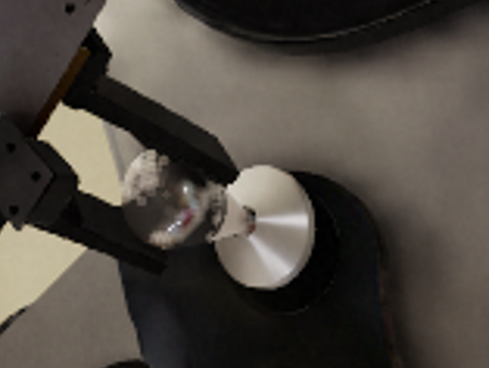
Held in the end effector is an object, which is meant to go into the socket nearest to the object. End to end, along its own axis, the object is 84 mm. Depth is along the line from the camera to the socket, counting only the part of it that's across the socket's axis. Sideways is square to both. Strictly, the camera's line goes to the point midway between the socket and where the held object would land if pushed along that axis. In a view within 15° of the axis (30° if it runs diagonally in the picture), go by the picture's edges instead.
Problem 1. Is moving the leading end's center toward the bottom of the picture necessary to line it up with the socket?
yes
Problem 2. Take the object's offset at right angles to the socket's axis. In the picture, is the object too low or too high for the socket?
It's too high in the picture.
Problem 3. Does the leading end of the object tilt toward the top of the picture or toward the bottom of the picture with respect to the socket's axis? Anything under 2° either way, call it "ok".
up
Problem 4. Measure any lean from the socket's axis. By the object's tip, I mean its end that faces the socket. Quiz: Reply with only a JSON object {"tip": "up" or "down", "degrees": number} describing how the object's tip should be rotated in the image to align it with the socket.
{"tip": "down", "degrees": 4}
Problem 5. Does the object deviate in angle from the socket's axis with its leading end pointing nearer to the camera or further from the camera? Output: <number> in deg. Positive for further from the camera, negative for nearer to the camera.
-7
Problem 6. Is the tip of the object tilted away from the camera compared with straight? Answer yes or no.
no
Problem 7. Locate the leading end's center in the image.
[265, 228]
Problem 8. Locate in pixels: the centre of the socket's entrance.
[277, 246]
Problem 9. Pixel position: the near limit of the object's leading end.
[312, 250]
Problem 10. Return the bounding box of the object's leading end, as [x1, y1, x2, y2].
[219, 168, 315, 289]
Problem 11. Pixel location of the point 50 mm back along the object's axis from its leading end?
[200, 208]
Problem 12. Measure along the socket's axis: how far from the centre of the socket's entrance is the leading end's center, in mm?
Unclear from this far: roughly 0 to 49 mm. A closer look would help.
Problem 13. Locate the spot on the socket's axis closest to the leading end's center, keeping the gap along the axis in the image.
[267, 242]
